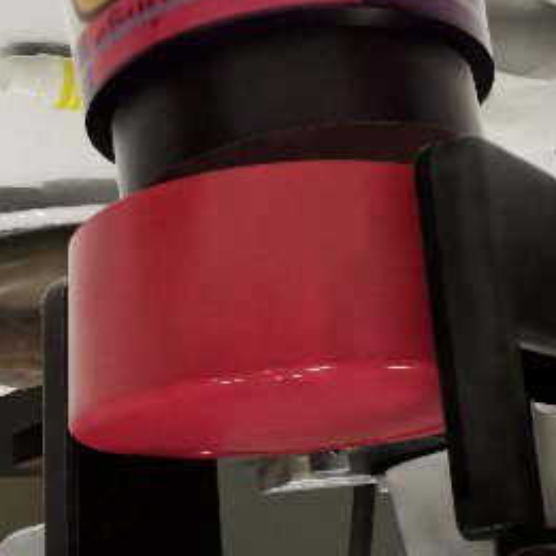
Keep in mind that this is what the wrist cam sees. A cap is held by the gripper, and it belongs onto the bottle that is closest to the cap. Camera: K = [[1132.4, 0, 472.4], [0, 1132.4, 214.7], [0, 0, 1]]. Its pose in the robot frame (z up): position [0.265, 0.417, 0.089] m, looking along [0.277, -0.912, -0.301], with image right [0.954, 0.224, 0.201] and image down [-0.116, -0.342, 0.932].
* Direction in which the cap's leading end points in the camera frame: [-0.12, -0.94, 0.32]
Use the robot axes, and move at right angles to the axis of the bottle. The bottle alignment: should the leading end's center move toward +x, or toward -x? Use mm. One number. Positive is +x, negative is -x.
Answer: 2.1
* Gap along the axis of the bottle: 4.7 mm
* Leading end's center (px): [300, 243]
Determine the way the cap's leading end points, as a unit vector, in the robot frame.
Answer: [0.09, 0.00, -1.00]
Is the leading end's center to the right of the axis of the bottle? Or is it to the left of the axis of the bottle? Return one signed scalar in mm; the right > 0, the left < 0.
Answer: -2.2
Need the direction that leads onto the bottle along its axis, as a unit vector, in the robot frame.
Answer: [0.00, 0.00, -1.00]
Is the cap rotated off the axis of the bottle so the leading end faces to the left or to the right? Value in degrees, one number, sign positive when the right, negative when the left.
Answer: 5
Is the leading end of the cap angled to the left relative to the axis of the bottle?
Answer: No
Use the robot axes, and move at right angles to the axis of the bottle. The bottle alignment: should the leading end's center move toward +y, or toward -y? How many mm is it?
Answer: 0.5 mm +y
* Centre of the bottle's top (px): [312, 201]
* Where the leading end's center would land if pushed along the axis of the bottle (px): [294, 204]
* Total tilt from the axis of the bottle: 5°
